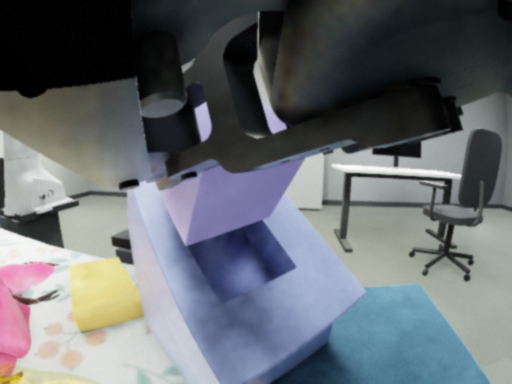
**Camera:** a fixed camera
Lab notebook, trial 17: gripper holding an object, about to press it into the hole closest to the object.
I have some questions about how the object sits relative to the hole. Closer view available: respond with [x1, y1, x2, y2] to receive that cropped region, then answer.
[40, 84, 340, 384]
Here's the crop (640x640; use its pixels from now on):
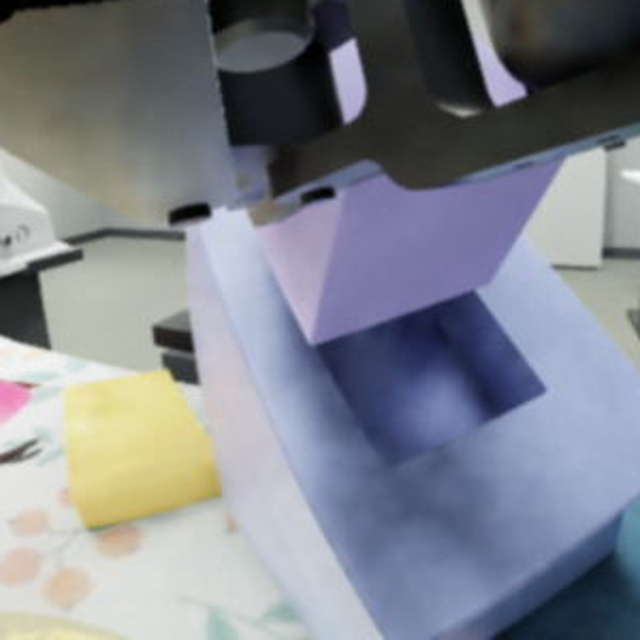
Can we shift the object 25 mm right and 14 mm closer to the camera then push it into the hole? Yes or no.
No. Swing the object's back end 6 degrees farther from the camera, pivoting on its leading end. Then make that move, and guide it straight in.
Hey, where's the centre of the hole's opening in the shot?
(421, 345)
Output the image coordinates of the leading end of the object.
(361, 234)
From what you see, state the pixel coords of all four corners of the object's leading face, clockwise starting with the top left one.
(234, 183), (400, 156), (493, 286), (306, 348)
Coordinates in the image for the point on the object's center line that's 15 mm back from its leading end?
(373, 193)
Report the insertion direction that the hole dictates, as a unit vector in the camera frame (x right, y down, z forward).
[-0.35, 0.72, 0.59]
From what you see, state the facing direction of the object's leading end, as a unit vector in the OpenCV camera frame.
[-0.33, 0.66, 0.67]
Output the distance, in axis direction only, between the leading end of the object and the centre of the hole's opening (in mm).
15
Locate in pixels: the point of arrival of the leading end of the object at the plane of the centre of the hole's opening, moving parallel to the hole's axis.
(348, 273)
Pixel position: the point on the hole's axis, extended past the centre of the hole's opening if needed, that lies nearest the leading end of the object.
(439, 309)
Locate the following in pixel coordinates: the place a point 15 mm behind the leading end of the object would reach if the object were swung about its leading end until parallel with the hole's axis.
(375, 189)
